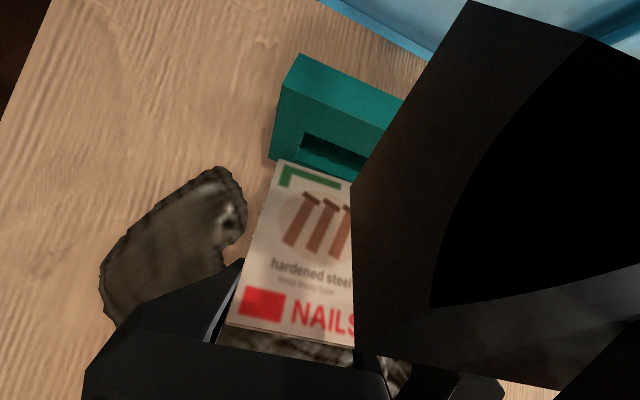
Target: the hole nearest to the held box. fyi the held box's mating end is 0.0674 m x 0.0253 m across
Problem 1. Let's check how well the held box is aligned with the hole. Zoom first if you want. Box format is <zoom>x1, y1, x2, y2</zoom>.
<zoom>190, 30, 530, 370</zoom>
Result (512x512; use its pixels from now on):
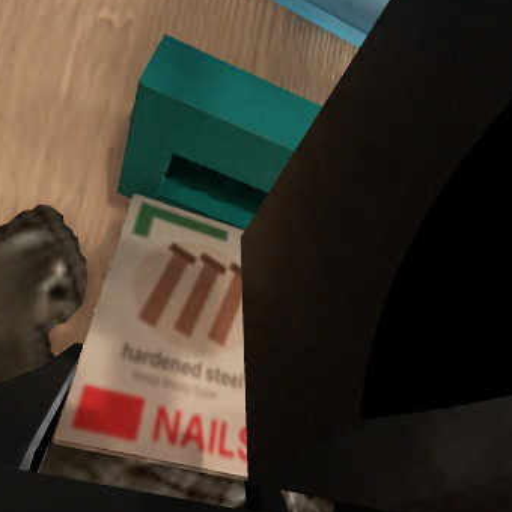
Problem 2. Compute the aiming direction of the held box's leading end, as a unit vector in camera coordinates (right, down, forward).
[0.15, -0.84, 0.52]
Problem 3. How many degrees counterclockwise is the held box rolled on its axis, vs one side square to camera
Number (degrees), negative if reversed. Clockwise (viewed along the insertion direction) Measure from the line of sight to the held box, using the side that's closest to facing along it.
-13
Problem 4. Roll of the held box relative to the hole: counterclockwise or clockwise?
clockwise
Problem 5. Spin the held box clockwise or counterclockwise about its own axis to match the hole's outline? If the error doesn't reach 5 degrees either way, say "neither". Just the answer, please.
neither
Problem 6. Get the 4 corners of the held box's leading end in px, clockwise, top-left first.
(132, 191), (281, 241), (255, 266), (123, 224)
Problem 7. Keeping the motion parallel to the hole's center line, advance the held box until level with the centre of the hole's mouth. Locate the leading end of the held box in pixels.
(204, 221)
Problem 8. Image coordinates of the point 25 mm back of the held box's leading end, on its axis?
(191, 281)
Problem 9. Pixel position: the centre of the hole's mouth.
(239, 205)
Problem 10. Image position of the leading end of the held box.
(200, 232)
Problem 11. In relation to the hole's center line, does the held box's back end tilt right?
yes
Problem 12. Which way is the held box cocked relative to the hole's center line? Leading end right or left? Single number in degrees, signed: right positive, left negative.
-5
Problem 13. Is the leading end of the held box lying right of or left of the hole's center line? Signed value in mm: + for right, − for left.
-13.4
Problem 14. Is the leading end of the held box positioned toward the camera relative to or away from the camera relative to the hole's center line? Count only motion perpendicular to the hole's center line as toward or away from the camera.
away
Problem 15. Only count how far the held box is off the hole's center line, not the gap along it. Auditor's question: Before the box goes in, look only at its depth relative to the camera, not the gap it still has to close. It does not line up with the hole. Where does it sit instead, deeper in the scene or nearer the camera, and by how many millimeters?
Deeper in the scene, 16.7 mm
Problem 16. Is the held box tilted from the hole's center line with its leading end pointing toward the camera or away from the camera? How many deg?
toward, 1 degree
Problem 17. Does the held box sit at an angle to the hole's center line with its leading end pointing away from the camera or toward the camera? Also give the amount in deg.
toward, 1 degree
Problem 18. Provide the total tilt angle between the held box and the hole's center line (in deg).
5 degrees
